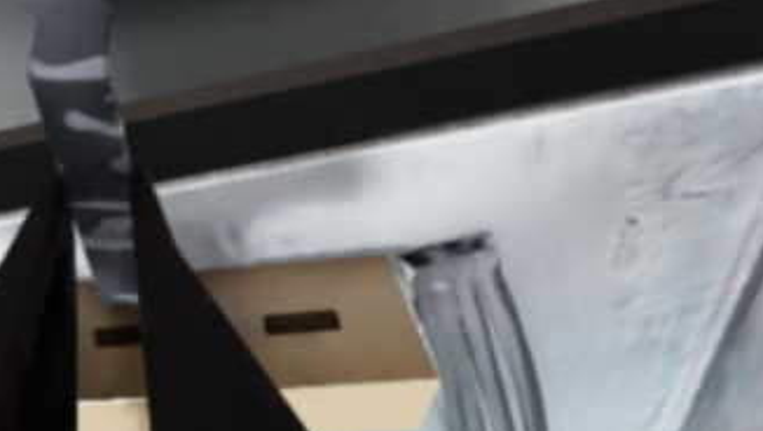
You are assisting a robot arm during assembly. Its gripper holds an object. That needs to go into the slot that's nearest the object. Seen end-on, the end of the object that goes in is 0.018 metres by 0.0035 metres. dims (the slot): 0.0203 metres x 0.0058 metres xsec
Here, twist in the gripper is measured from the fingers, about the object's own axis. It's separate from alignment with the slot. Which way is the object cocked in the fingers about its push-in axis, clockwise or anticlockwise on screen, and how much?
clockwise, 9°
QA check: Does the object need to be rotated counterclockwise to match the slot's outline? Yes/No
Yes
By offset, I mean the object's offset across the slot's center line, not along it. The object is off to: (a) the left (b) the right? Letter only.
b
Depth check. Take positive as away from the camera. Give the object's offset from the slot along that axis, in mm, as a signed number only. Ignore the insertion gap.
+9.5
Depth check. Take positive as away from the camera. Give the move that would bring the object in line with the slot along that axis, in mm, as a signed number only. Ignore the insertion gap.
-9.5
